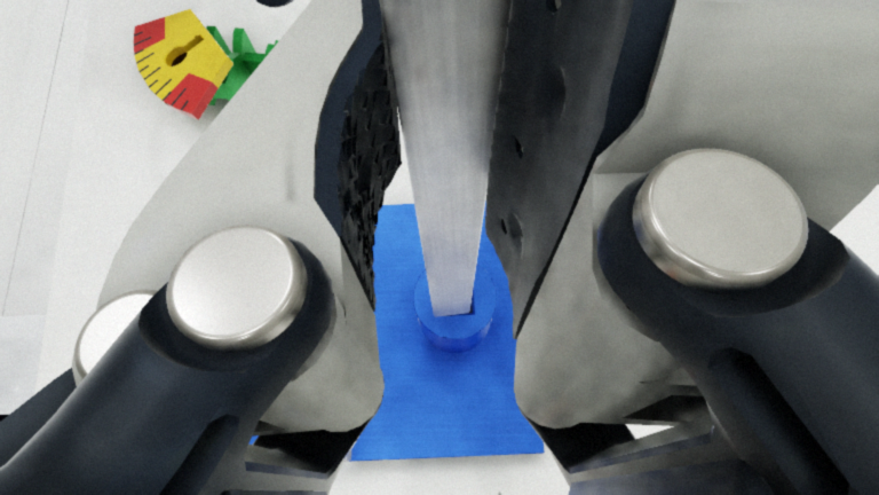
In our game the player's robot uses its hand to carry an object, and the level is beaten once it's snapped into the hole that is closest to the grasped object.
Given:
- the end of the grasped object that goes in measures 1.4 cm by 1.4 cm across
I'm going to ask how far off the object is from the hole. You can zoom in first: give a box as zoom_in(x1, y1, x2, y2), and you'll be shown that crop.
zoom_in(380, 210, 510, 340)
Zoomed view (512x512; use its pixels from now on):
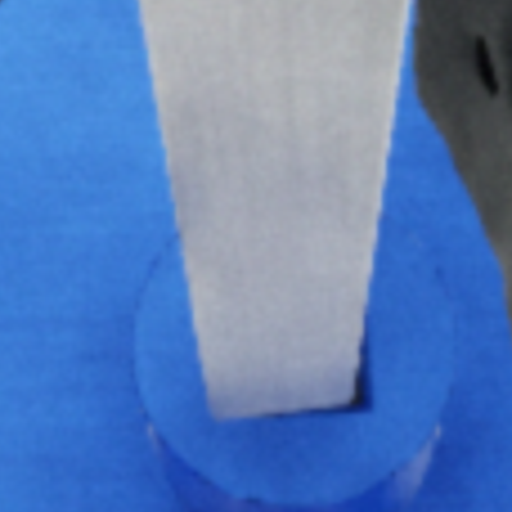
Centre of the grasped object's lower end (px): (273, 345)
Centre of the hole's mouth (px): (293, 342)
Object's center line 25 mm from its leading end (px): (271, 272)
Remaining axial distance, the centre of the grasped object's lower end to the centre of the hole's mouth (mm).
Can't tell exactly when looking along the axis: probably 7 to 29 mm. A side view would settle it.
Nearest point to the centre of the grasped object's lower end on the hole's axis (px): (293, 295)
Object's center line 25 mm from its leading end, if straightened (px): (270, 272)
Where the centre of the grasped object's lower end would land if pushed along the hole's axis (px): (275, 387)
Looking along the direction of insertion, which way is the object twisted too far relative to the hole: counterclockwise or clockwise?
counterclockwise
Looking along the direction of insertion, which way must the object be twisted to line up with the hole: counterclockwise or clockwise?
clockwise
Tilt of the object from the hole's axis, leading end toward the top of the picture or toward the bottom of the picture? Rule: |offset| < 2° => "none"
none
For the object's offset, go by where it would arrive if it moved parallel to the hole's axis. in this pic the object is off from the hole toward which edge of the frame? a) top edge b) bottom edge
b
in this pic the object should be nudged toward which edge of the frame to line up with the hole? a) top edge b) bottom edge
a
